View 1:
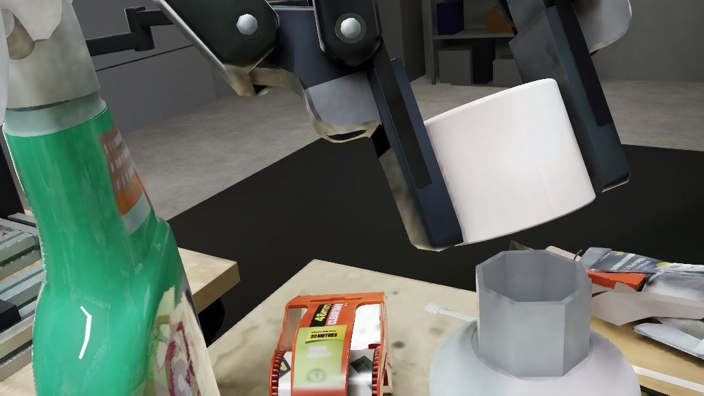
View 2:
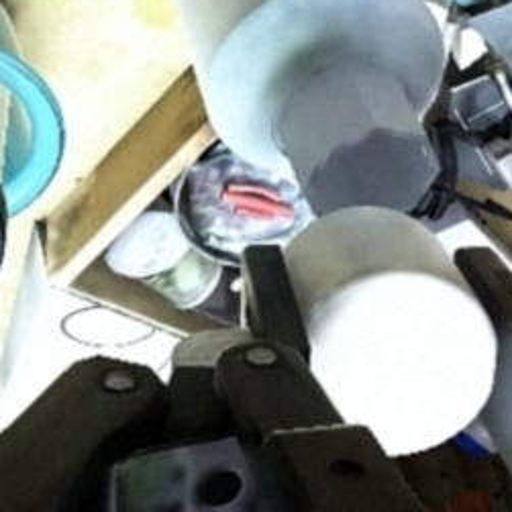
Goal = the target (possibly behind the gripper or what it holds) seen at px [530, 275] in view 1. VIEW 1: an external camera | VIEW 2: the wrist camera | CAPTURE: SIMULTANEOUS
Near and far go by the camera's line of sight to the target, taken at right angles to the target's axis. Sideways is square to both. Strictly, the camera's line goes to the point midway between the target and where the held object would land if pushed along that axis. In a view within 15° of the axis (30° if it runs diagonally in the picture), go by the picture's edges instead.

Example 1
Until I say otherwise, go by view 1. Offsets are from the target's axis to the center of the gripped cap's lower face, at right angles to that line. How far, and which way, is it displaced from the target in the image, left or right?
3 mm left
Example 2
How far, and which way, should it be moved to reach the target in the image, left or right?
3 mm right
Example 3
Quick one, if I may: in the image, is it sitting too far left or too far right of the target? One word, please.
left
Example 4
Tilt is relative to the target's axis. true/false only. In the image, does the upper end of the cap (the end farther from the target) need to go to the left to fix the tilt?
false
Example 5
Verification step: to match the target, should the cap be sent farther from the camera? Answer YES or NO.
YES
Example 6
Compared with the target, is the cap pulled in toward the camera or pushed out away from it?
Pulled in
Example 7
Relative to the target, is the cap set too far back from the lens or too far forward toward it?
Too far forward toward the lens, 10 mm.
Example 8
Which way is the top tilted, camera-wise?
Away from the camera.
